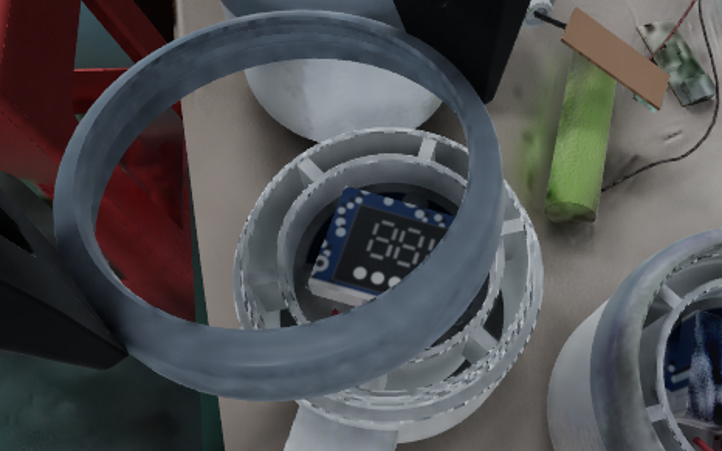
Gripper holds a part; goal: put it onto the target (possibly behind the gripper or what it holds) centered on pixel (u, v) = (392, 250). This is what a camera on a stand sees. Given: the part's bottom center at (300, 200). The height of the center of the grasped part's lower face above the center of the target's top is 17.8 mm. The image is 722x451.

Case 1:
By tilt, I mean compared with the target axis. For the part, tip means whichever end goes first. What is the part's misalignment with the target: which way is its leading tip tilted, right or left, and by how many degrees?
Right, 3 degrees
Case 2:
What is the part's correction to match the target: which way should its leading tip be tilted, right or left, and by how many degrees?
Left, 3 degrees
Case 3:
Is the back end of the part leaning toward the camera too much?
No
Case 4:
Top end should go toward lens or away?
toward
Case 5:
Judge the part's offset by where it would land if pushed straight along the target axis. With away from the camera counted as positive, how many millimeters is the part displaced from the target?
3 mm
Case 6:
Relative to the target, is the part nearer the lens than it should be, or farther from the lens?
Farther
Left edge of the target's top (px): (239, 276)
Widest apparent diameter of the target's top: 296 px
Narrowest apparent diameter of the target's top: 272 px
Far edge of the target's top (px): (368, 126)
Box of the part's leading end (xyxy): [83, 53, 503, 402]
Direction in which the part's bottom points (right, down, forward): [-0.04, 0.47, 0.88]
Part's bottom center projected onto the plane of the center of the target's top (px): (315, 246)
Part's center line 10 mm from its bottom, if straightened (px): (289, 166)
